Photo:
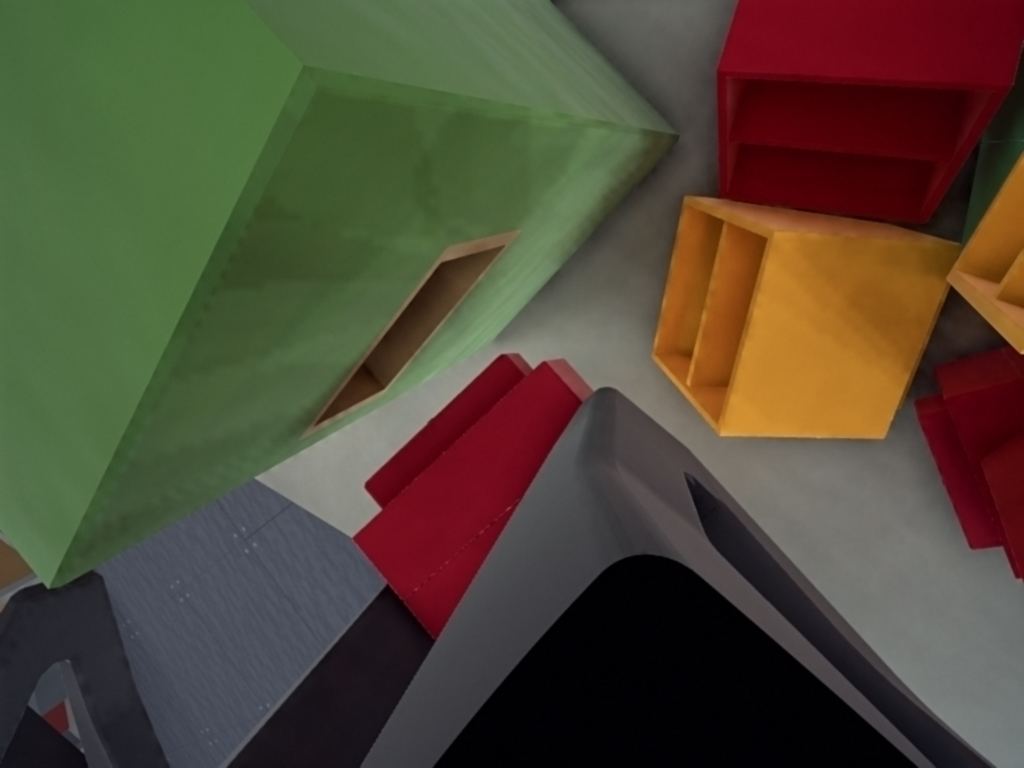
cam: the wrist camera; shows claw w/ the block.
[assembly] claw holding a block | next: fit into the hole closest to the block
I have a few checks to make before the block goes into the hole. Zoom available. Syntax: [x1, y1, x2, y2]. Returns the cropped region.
[140, 160, 560, 580]
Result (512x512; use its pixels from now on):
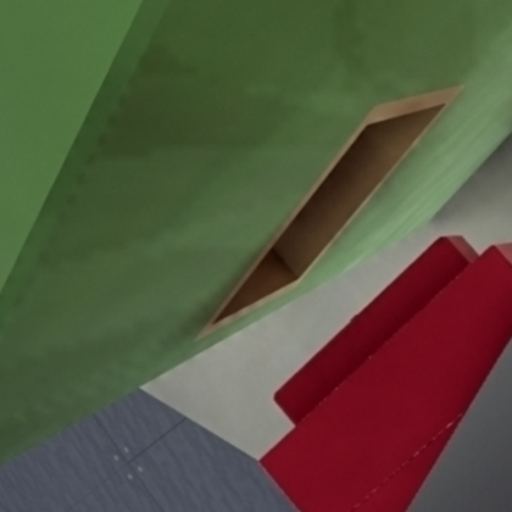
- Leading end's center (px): (366, 313)
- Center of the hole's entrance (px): (326, 216)
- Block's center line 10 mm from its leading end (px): (429, 385)
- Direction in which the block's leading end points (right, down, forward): [-0.66, -0.74, 0.10]
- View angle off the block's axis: 82 degrees
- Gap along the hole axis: 11.4 mm
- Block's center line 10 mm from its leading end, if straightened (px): (430, 385)
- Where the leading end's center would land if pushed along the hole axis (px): (294, 232)

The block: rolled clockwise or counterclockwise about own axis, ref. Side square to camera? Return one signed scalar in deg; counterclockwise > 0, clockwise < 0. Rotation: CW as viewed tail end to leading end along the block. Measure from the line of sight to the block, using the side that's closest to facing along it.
19

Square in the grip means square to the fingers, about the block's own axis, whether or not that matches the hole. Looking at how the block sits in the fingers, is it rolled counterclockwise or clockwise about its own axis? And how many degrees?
Clockwise, 11 degrees

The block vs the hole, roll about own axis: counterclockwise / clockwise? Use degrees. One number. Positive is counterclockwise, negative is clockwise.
-20

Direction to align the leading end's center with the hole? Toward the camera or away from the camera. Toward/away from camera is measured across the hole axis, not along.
Away

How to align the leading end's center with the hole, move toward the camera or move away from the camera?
Away

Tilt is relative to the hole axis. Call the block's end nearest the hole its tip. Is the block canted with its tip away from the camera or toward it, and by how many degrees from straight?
Tip away from the camera, 2°
